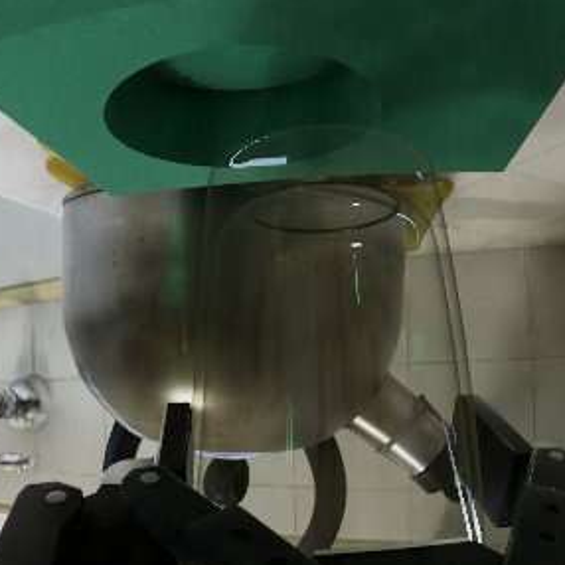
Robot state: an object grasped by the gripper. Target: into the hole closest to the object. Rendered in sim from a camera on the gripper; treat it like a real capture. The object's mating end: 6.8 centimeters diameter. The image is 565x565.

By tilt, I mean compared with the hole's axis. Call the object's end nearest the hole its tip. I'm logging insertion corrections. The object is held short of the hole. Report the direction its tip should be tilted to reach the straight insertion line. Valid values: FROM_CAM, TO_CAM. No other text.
TO_CAM
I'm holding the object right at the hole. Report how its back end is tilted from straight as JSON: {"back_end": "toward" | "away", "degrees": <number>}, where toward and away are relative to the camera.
{"back_end": "toward", "degrees": 2}
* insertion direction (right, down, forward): [-0.03, -1.00, 0.03]
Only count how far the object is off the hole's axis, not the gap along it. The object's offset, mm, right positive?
20 mm
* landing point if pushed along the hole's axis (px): x=318, y=144
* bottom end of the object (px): x=320, y=168
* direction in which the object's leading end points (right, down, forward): [-0.02, -1.00, 0.06]
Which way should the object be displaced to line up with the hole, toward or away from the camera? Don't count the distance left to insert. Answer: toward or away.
toward
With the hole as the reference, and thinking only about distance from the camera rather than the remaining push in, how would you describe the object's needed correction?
Closer to the camera
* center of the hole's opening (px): x=242, y=118
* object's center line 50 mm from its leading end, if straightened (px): x=329, y=344
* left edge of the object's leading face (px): x=213, y=174
